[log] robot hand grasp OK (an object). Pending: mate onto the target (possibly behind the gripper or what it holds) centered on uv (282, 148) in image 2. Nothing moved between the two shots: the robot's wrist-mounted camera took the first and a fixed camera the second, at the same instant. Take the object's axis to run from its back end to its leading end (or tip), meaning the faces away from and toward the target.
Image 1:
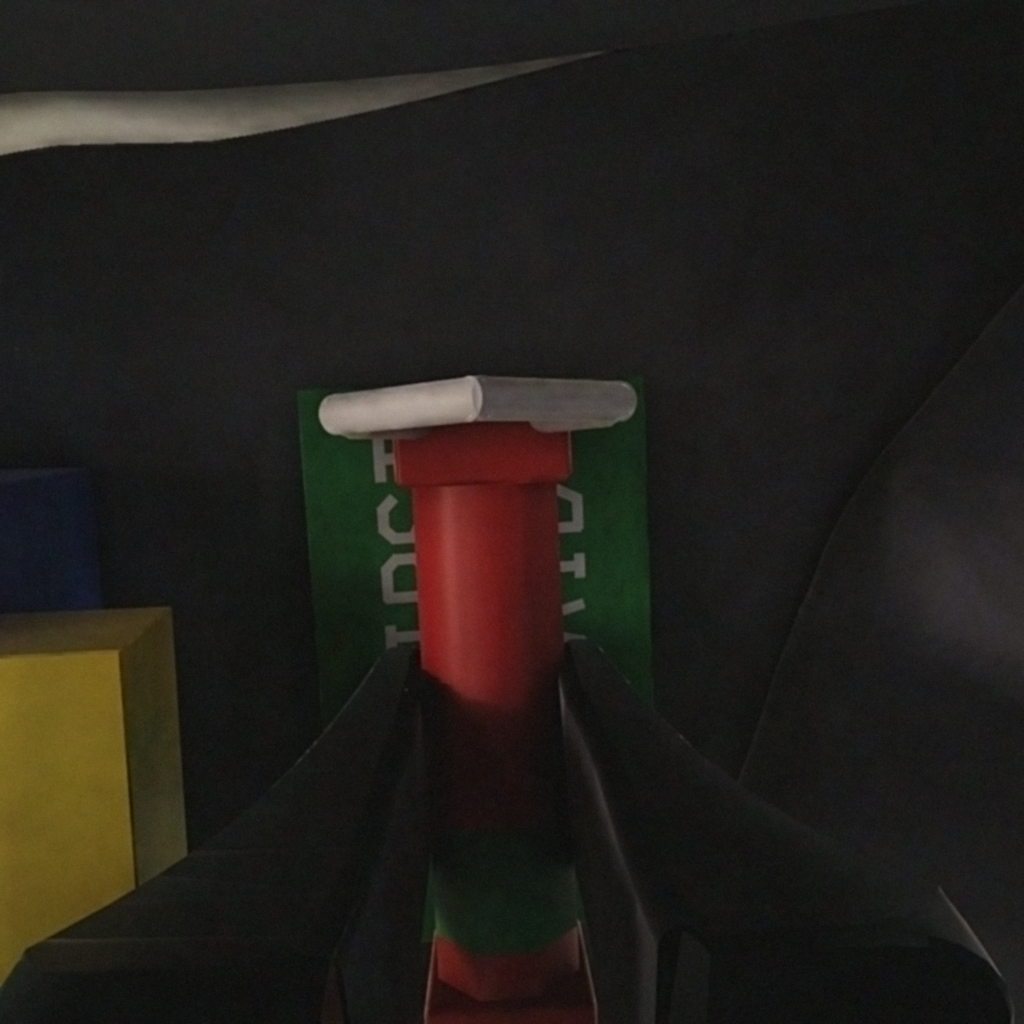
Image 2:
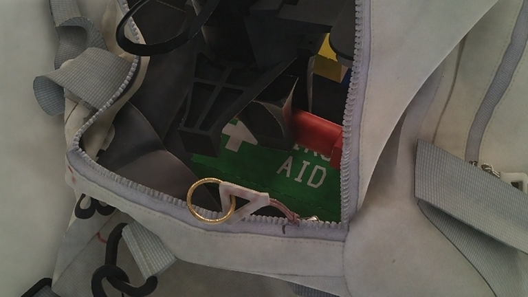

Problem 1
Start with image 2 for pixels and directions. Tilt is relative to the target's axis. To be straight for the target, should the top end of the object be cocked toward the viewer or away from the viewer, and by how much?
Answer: Toward the viewer, 4°

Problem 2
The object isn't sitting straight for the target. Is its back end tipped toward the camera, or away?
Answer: Away

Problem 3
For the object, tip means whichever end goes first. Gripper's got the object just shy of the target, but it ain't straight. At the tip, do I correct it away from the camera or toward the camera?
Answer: Away

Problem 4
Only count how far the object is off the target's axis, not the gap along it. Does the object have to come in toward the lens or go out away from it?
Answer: in

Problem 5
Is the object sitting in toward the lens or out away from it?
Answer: out

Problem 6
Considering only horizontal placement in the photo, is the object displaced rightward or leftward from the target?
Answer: It's displaced rightward.

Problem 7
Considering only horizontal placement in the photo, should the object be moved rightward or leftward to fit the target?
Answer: It should be moved leftward.

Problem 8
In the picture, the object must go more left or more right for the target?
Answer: More left

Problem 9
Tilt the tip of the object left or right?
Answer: Right

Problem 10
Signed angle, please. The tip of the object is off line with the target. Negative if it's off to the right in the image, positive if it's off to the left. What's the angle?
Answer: 6°

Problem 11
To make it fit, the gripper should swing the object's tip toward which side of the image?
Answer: Right
